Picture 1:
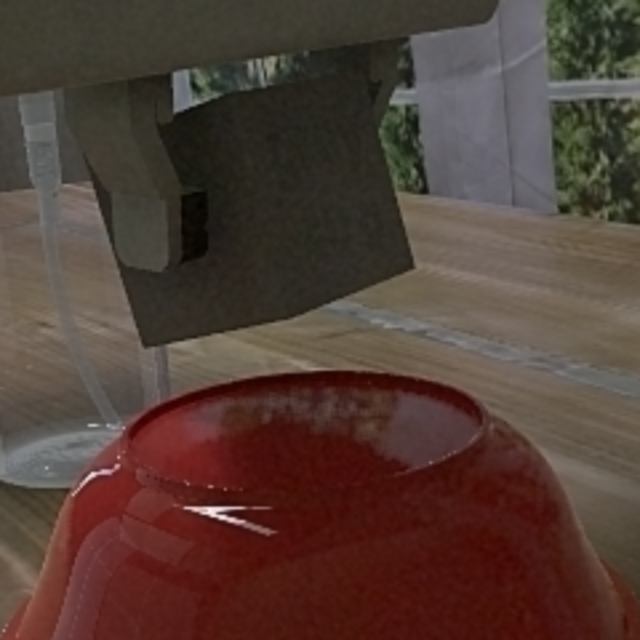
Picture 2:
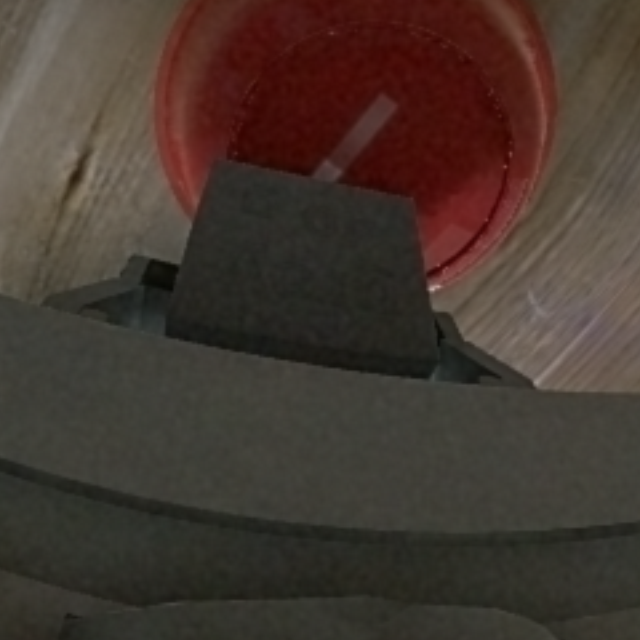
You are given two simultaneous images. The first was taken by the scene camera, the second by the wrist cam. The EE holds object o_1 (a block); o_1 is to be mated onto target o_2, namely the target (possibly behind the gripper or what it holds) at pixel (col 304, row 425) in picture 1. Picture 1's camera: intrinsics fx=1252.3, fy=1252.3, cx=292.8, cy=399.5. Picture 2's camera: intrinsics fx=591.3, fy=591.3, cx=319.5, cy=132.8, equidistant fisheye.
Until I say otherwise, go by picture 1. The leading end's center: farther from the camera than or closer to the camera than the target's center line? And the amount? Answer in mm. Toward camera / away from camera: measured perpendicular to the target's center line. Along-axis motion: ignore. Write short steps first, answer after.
Picture 1: leading end at (280, 309), target at (304, 425)
Picture 2: leading end at (293, 252), target at (373, 168)
Let g be the gap along the axis, d the offset away from picture 1's camera, and s the offset to the right in picture 1
s ≈ -4.1 mm
In picture 1 it looks 31.0 mm out along the axis: 0.95 g + 0.32 d = 31.0
In picture 2 it looks -27.8 mm across the axis (right is positive): -0.99 d - 0.17 s = -27.8
Solving: g = 22.9 mm, d = 28.8 mm
Final answer: Farther, 28.8 mm
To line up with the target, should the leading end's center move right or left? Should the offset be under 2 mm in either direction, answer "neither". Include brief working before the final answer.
Leading end at (280, 309), target at (304, 425)
Gap along the axis ≈ 23.0 mm
Pushed straight on, it lands at (286, 392)
Its miss has a component of 15.9 px left
Scale that way ≈ 3.9 px/mm
Offset = 15.9 / 3.9 = 4.1 mm
Final answer: Right
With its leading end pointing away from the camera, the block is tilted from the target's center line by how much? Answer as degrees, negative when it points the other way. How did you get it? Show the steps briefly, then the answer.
If it were straight, the block would be seen about 77° from end-on
It's seen about 85° from end-on
Its tail end leans 85 - 77 = 8° farther from the camera, so its leading end points closer to the camera
Final answer: -8
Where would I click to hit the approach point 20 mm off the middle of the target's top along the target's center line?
(299, 347)
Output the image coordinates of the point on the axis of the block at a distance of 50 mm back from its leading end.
(225, 121)
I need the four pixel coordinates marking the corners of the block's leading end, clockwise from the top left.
(141, 350), (270, 300), (417, 268), (292, 319)
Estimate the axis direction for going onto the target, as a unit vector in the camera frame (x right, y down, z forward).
[0.07, 0.95, 0.30]
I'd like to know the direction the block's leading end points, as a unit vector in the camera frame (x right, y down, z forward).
[0.28, 0.95, 0.15]
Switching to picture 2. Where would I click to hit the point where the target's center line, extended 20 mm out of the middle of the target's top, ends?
(380, 193)
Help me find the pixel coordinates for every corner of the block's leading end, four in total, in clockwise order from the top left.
(212, 155), (414, 197), (359, 326), (191, 295)
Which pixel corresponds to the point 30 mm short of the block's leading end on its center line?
(287, 334)
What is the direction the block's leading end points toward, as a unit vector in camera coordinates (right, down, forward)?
[0.02, -0.52, 0.85]
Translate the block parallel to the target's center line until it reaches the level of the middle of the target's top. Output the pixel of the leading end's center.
(295, 217)
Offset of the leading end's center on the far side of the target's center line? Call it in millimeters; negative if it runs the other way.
14.1
